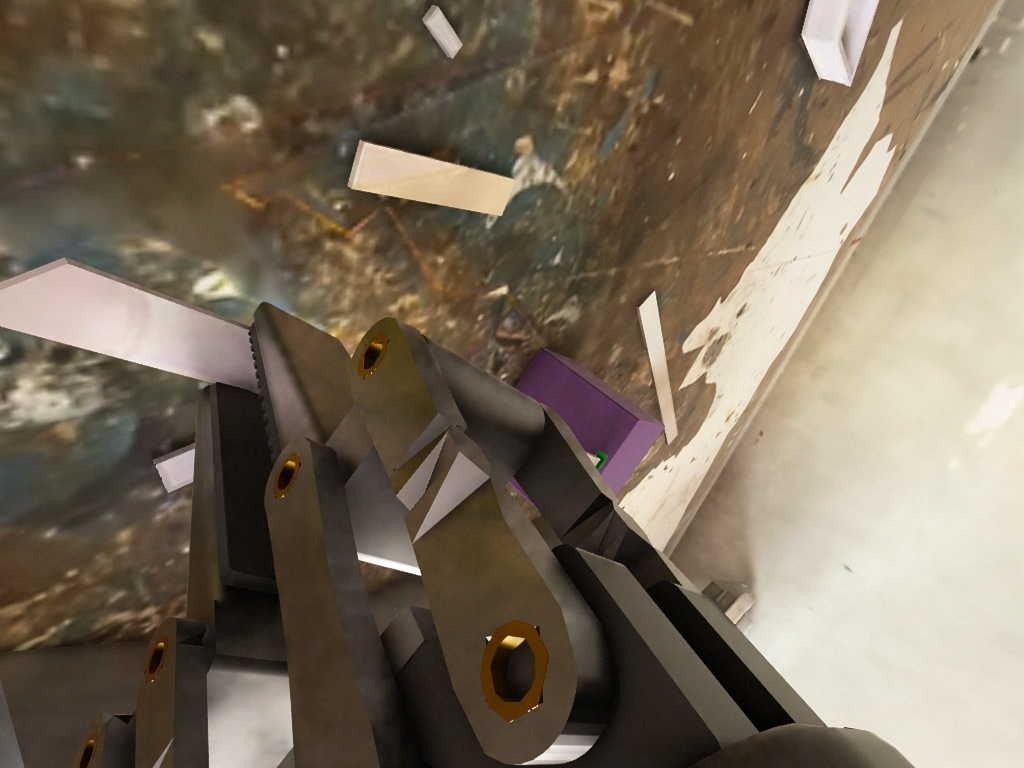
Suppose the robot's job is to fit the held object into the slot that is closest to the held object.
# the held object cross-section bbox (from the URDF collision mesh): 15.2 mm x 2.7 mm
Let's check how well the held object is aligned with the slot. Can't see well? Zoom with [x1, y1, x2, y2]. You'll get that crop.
[540, 420, 640, 520]
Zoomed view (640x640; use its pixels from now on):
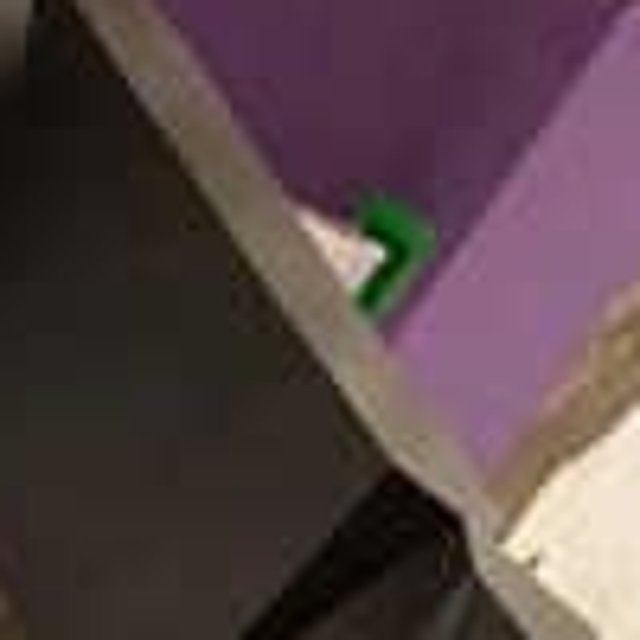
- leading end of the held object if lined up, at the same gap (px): (323, 317)
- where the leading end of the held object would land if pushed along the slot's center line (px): (329, 313)
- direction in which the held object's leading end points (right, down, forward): [0.52, 0.25, 0.82]

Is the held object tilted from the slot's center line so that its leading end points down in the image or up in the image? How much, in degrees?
down, 7°
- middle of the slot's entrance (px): (333, 317)

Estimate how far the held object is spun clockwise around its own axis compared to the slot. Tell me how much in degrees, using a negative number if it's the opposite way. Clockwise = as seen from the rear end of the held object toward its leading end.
1
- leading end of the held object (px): (318, 313)
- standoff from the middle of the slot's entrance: 2.1 mm
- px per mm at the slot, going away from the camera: 11.3
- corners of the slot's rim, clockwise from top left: (370, 214), (415, 250), (296, 420), (253, 383)
